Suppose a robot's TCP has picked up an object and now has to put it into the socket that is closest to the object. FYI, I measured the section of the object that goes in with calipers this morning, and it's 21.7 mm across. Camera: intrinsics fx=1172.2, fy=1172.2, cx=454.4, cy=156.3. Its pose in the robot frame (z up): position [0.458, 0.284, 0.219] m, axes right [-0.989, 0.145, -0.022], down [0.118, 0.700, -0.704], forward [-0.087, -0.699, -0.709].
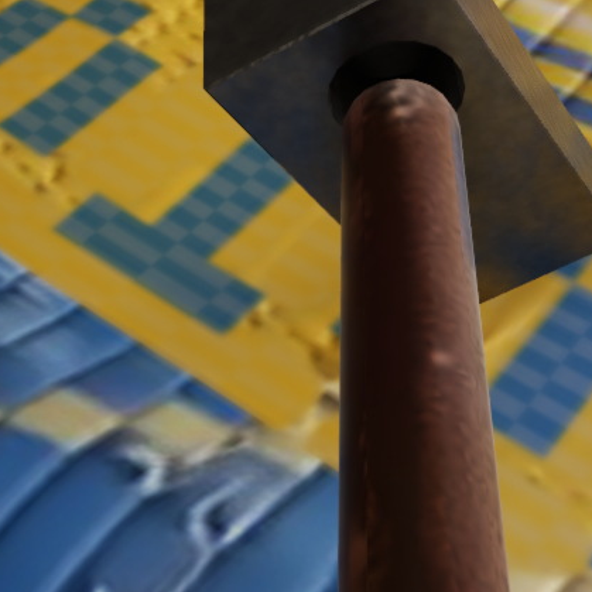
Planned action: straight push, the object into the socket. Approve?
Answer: Not yet. Tilt the object's back end 4° to the right and 4° further from the camera, pivoting on its leading end. Shift the object 5 mm nearer to the camera. Then guide it straight in.
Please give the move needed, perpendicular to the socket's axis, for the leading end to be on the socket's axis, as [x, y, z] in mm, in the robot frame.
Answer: [0.2, 0.0, 4.7]
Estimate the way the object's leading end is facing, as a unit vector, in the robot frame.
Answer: [-0.08, -0.99, -0.07]
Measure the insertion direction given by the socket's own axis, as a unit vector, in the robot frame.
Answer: [0.00, -1.00, 0.00]
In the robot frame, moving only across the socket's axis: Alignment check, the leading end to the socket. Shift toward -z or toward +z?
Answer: +z
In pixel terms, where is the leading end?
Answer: (400, 121)
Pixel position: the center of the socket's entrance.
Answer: (396, 94)
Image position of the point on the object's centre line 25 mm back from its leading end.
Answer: (405, 213)
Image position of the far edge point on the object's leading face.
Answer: (407, 162)
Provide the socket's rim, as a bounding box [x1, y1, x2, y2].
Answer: [328, 40, 464, 143]
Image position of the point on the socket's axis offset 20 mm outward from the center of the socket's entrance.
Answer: (409, 170)
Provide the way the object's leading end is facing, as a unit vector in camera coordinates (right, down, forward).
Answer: [-0.07, -0.66, 0.75]
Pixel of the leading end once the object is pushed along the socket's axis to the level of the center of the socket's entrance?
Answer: (399, 112)
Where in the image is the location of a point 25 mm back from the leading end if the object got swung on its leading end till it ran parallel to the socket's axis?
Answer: (416, 219)
